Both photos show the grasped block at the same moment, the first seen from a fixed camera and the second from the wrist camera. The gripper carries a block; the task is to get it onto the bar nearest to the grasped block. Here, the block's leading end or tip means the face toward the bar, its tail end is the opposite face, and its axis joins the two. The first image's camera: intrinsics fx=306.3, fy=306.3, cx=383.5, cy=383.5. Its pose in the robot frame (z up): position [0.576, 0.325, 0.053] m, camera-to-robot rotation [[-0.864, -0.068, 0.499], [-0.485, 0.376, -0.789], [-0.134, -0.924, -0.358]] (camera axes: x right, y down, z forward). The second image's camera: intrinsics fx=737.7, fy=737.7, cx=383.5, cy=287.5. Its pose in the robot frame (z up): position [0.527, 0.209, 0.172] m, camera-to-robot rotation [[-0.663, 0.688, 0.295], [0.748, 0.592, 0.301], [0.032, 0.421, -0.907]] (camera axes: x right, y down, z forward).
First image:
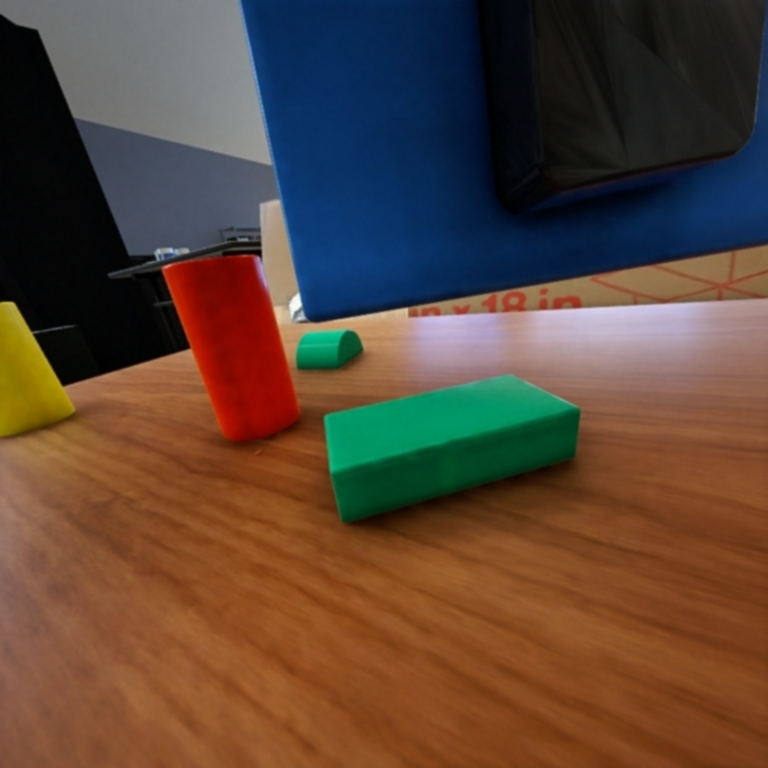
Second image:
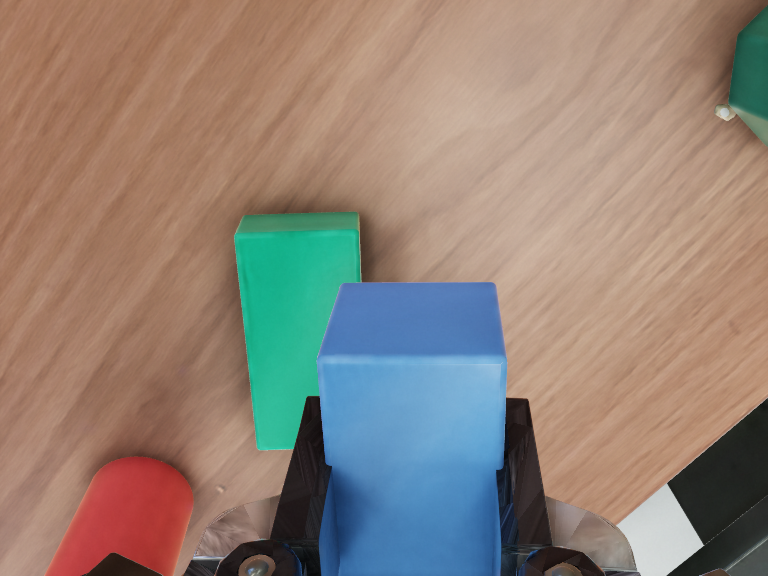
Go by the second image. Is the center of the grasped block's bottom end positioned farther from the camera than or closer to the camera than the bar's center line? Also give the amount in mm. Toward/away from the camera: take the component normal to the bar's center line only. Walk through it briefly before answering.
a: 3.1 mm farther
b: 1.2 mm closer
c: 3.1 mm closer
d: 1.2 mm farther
The second image: leading end at [420, 414], bar at [304, 349]
The first image: leading end at [506, 287], bar at [440, 411]
Let g be the gap along the axis, d the offset away from the second image's camera, and s the offset to the right in the second image
s ≈ 25.7 mm
In the second image it looks 10.2 mm out along the axis: 0.5 g + 0.86 d - 0.12 s = 10.2
In the first image it looks 17.8 mm out along the axis: 0.89 g - 0.15 d - 0.43 s = 17.8
Solving: g = 31.9 mm, d = -3.1 mm
Answer: c
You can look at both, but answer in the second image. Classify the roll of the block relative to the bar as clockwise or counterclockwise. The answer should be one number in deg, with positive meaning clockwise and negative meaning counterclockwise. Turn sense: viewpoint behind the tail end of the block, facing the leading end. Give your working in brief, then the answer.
Across its leading end, its midline runs from [348, 413] to [492, 414]
Matched to the bar, that would run from [348, 412] to [492, 415]
So it's rolled about 1° counterclockwise
Answer: -1
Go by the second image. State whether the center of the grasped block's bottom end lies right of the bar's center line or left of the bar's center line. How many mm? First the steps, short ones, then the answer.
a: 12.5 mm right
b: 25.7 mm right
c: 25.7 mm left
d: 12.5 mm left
Leading end at [420, 414], bar at [304, 349]
Gap along the axis ≈ 31.9 mm
Pushed straight on, it lands at [410, 338]
Its miss has a component of 105.9 px right
Scale that way ≈ 4.12 px/mm
Offset = 105.9 / 4.12 = 25.7 mm
Answer: b
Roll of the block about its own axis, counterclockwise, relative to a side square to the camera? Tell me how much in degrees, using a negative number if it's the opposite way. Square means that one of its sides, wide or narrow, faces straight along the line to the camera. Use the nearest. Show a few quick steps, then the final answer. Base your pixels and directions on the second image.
Across its leading end, its midline runs from [348, 413] to [492, 414]
Square to the camera, that would run from [348, 409] to [492, 418]
So it's rolled about 3° counterclockwise
Answer: 3
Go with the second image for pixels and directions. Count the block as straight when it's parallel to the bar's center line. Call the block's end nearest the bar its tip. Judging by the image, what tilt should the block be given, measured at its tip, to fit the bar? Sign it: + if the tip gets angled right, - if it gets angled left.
-6°
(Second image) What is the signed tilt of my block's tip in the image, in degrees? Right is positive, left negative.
6°
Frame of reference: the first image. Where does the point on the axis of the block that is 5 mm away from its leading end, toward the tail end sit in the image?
[504, 251]
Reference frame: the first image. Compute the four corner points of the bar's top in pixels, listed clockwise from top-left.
[322, 414], [510, 372], [584, 407], [328, 473]
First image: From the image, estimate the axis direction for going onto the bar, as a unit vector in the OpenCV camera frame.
[0.13, 0.92, 0.36]
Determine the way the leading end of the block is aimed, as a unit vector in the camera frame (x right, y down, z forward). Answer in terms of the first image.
[0.16, 0.95, 0.26]
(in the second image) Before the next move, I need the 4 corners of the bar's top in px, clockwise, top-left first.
[230, 233], [359, 229], [367, 448], [256, 452]
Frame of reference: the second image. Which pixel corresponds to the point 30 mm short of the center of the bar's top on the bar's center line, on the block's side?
[294, 421]
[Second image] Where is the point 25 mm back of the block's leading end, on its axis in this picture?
[415, 497]
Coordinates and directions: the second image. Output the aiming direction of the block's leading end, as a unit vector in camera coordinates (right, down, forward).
[0.07, -0.42, 0.90]
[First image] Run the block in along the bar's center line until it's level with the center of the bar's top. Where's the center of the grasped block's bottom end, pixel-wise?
[505, 464]
